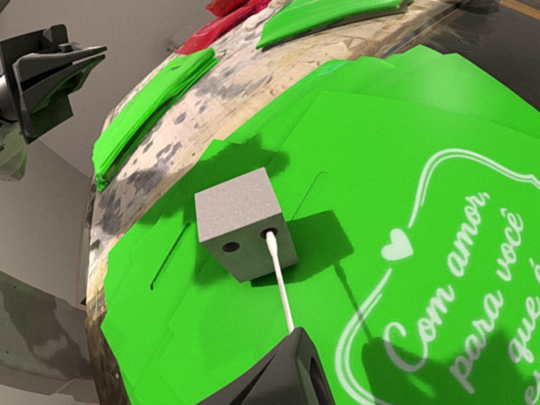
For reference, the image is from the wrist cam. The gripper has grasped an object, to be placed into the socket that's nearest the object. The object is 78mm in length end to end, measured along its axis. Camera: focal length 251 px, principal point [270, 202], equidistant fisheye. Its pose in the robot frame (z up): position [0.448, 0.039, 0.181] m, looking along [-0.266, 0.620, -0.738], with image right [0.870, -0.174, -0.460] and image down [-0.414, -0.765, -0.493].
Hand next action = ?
Tilt the object's tail end 5 degrees right and 5 degrees away from the camera, pivoting on its leading end. Move the object 4 mm away from the camera. Then push it straight in.
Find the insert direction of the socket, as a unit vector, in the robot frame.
[-0.10, 0.99, 0.00]
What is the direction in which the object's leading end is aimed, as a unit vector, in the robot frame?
[-0.05, 0.99, -0.10]
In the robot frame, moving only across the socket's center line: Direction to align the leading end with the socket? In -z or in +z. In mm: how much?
-z, 4 mm
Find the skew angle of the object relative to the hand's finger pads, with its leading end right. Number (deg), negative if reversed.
-1
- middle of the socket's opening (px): [269, 233]
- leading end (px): [269, 231]
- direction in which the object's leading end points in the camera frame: [-0.17, -0.69, 0.71]
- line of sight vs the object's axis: 52 degrees
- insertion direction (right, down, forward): [-0.26, -0.72, 0.64]
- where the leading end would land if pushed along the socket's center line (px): [268, 229]
